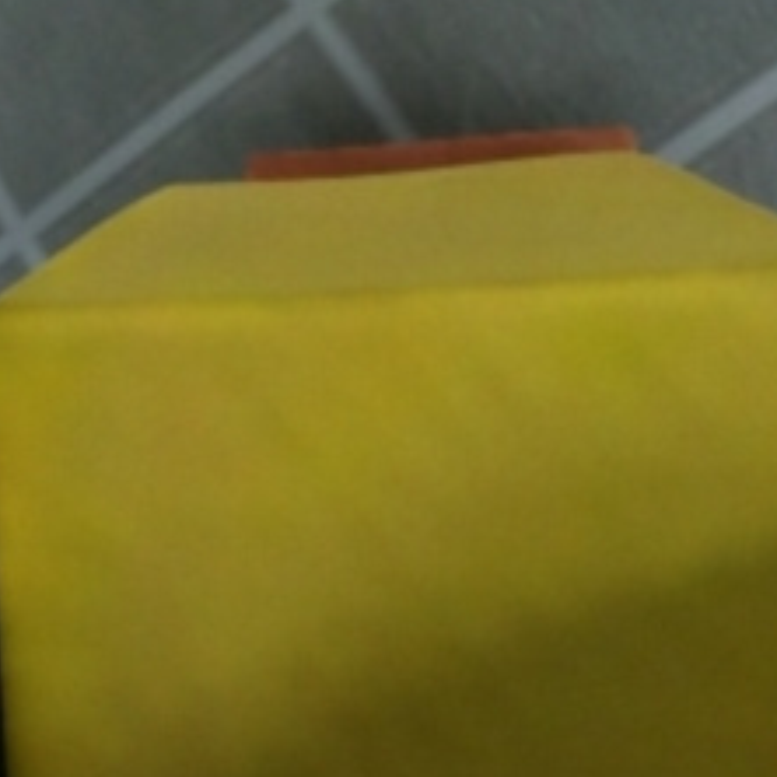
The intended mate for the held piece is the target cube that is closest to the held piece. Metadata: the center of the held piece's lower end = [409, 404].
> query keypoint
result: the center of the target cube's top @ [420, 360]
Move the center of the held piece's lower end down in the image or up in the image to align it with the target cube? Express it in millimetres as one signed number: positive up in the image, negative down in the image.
+2.1
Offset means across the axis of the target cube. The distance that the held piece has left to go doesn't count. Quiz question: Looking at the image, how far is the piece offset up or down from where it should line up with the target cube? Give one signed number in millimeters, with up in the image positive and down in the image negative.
-2.1 mm
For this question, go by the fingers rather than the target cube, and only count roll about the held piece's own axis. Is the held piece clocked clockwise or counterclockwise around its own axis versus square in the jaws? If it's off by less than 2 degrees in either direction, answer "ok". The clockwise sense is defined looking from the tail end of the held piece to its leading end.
ok
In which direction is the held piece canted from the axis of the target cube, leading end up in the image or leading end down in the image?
up
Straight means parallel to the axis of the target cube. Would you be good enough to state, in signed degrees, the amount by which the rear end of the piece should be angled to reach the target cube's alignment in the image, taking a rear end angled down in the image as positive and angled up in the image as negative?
-8°
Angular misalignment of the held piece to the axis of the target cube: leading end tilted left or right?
left
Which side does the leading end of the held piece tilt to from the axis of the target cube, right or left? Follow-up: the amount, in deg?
13 degrees left
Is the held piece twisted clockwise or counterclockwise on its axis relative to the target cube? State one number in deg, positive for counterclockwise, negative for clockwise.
-2
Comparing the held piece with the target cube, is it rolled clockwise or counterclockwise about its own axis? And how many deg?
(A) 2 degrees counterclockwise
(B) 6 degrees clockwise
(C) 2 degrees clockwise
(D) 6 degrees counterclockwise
C
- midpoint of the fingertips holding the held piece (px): [415, 434]
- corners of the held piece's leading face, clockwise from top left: [161, 171], [640, 150], [655, 635], [189, 647]
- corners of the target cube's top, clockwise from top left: [201, 155], [635, 120], [678, 601], [221, 584]
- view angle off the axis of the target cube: 15 degrees
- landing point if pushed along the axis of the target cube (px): [427, 387]
